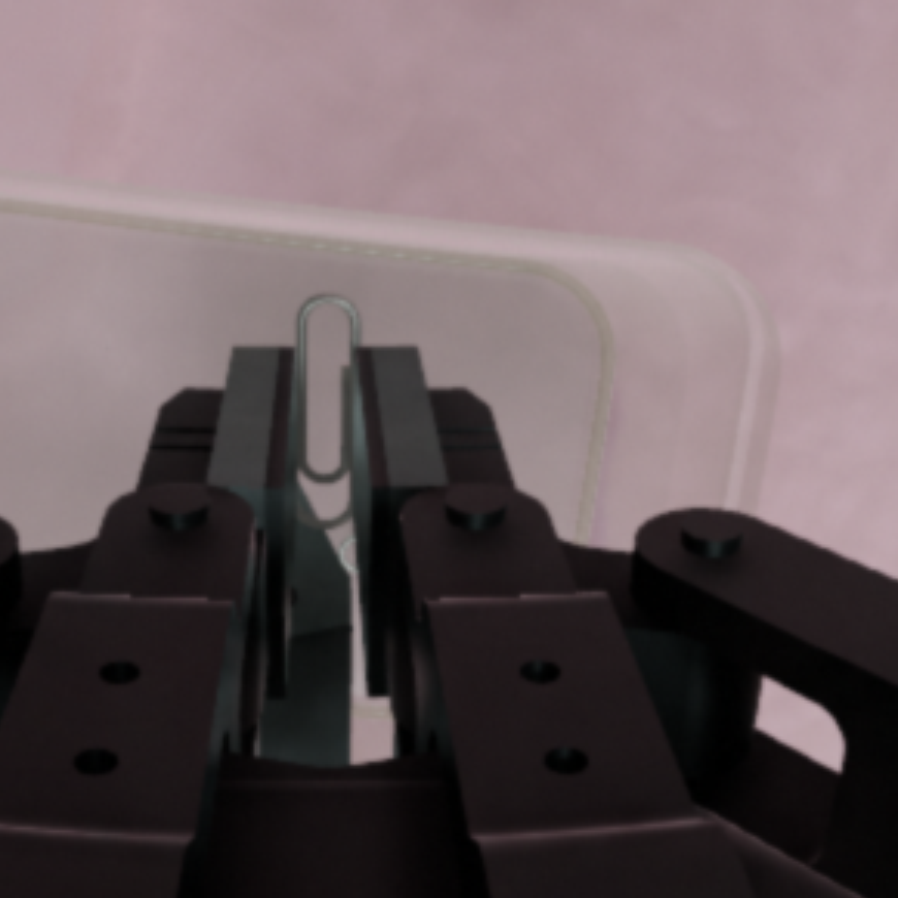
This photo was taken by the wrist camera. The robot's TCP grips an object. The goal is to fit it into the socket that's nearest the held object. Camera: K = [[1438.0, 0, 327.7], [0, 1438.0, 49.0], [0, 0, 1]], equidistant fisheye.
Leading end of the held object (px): (323, 528)
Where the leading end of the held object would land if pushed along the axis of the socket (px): (322, 596)
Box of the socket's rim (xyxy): [175, 583, 296, 608]
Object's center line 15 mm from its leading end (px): (323, 409)
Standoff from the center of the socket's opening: 8.4 mm
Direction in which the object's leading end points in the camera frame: [0.00, 0.99, 0.15]
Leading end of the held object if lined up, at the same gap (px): (235, 528)
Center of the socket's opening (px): (236, 595)

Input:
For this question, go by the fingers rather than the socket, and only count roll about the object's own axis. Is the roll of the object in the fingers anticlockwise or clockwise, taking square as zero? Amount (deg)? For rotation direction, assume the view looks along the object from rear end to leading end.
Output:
Clockwise, 6°

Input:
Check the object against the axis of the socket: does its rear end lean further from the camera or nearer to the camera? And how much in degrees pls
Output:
Nearer, 7°

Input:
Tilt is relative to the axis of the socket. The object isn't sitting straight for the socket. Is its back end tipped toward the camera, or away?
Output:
Toward

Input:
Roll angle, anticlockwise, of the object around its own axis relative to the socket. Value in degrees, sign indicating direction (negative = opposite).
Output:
-5
